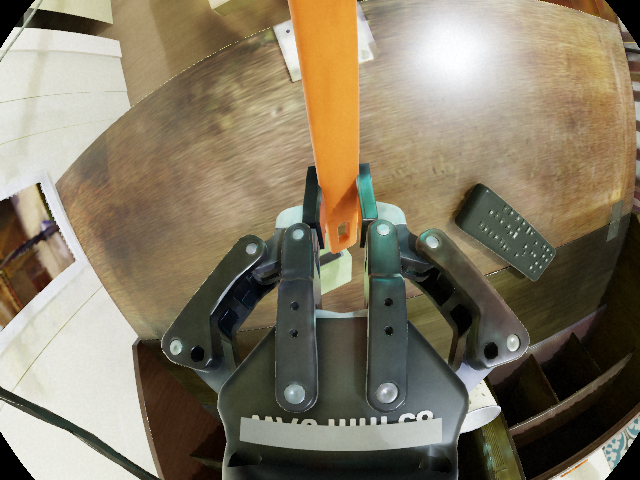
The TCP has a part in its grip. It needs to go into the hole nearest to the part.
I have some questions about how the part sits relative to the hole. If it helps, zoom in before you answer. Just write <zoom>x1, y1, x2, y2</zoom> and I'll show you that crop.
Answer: <zoom>250, 160, 420, 330</zoom>
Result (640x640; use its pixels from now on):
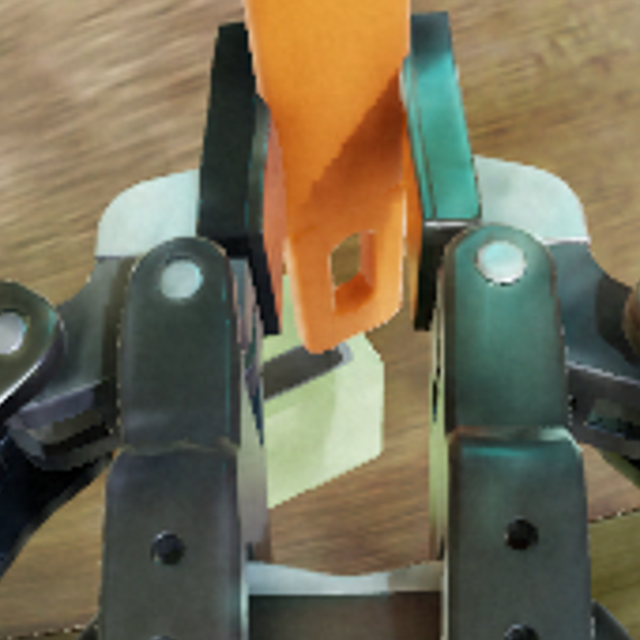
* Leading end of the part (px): (349, 325)
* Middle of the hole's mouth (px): (292, 368)
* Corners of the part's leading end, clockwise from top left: (301, 334), (383, 293), (398, 317), (315, 359)
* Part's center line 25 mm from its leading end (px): (346, 267)
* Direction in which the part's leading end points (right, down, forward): [0.11, 0.42, 0.90]
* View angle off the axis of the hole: 29.7°
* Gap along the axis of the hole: 26.9 mm
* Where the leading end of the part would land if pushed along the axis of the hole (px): (352, 391)

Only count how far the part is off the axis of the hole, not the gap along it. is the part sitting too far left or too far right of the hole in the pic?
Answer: too far right

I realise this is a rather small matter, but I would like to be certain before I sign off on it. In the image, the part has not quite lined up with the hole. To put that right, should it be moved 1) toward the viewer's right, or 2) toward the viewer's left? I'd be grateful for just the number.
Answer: 2

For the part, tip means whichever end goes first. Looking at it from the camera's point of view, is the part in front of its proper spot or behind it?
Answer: front

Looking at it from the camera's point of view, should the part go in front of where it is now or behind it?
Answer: behind

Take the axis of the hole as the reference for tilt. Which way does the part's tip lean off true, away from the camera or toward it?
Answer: Away
